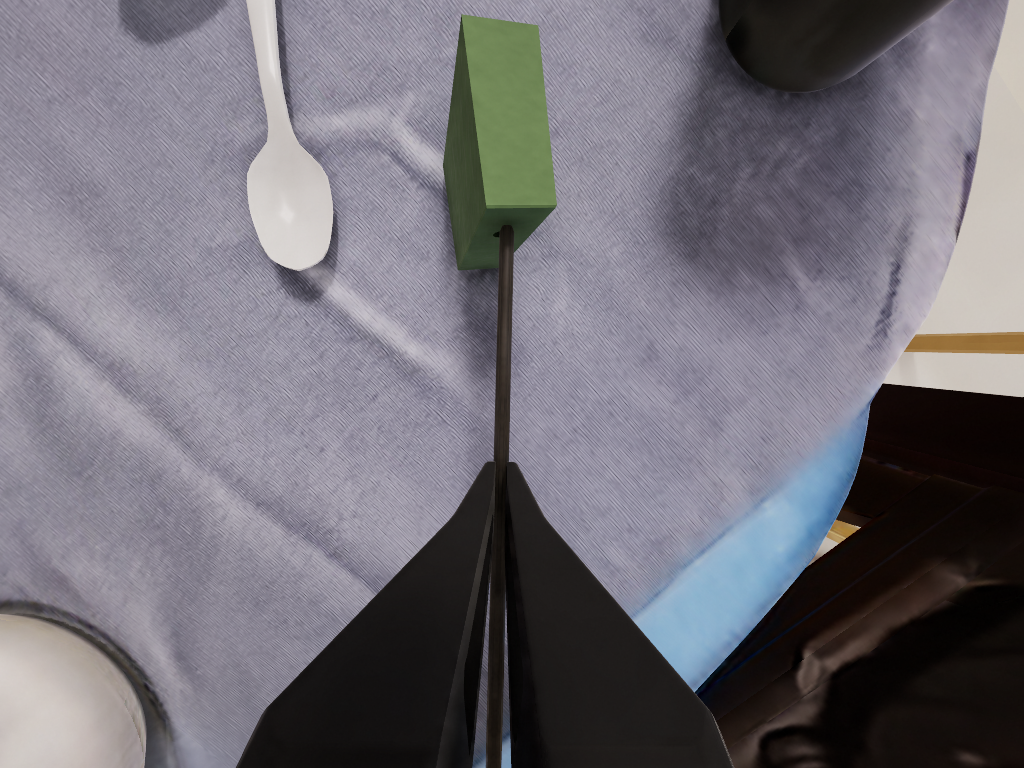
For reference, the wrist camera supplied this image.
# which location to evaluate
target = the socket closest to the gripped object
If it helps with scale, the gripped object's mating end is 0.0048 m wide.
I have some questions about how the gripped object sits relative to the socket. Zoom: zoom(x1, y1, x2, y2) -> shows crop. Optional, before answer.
zoom(440, 180, 580, 320)
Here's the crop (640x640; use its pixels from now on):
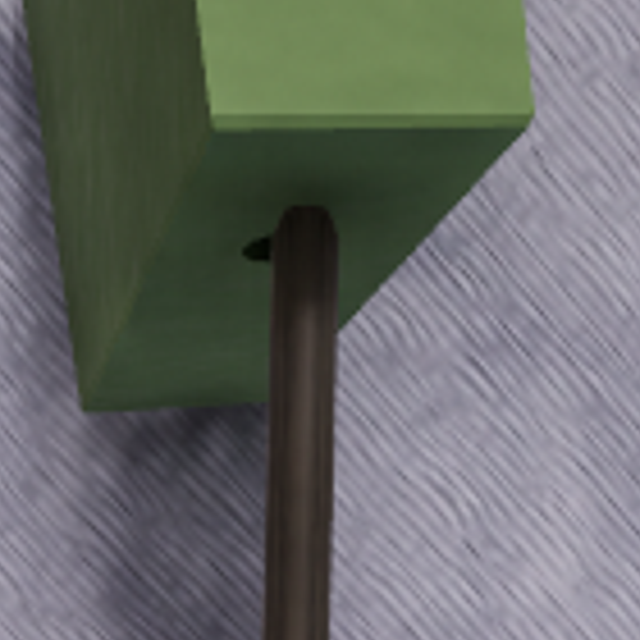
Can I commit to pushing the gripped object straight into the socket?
No. Tilt the gripped object's rear end 9° right, pivoting on its leading end. Shift the gripped object 1.9 mm left and 8.0 mm farther from the camera. Then guide it straight in.
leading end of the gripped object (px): (306, 213)
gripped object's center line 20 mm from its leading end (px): (298, 526)
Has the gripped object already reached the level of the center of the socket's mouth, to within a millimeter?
yes
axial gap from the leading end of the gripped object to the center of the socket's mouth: 0.6 mm
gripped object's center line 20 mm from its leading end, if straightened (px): (344, 523)
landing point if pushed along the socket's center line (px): (305, 203)
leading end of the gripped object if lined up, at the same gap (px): (284, 257)
